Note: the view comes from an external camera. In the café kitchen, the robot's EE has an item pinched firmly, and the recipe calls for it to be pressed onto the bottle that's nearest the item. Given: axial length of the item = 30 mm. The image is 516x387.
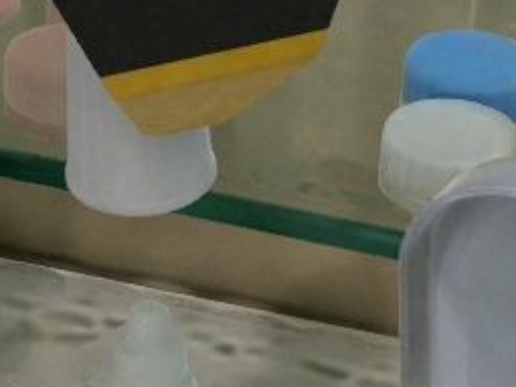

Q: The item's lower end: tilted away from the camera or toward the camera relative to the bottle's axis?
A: Away

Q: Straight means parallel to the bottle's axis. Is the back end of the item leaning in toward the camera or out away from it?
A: toward

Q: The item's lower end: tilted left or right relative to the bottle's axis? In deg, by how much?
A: Right, 5°

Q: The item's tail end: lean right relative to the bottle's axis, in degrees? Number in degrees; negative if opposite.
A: -5

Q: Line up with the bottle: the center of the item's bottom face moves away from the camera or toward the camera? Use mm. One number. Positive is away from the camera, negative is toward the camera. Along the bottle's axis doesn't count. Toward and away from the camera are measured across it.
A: 4

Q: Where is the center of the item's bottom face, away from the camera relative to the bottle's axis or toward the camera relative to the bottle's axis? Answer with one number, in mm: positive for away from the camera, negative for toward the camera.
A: -4

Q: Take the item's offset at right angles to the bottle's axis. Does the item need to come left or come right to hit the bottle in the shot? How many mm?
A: Right, 2 mm
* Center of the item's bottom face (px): x=141, y=175
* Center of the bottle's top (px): x=149, y=307
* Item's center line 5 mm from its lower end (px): x=139, y=150
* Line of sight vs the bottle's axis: 58°
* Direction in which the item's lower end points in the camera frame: [0.02, 0.79, 0.61]

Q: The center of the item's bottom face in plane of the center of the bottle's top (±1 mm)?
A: No
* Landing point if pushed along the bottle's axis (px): x=136, y=318
